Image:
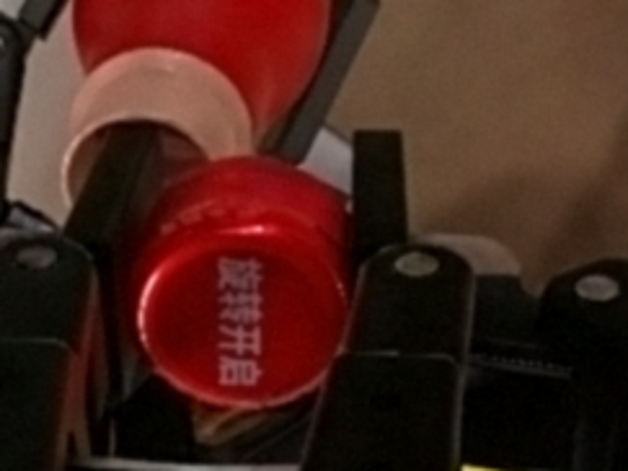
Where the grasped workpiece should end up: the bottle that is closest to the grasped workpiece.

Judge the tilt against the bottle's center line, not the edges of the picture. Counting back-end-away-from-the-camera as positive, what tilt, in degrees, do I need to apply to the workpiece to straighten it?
3 degrees

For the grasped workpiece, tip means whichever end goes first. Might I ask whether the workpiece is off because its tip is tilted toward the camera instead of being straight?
No
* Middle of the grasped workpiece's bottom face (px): [250, 249]
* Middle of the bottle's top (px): [141, 187]
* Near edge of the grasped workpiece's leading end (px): [276, 156]
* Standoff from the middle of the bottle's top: 13 mm
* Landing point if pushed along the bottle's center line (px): [257, 204]
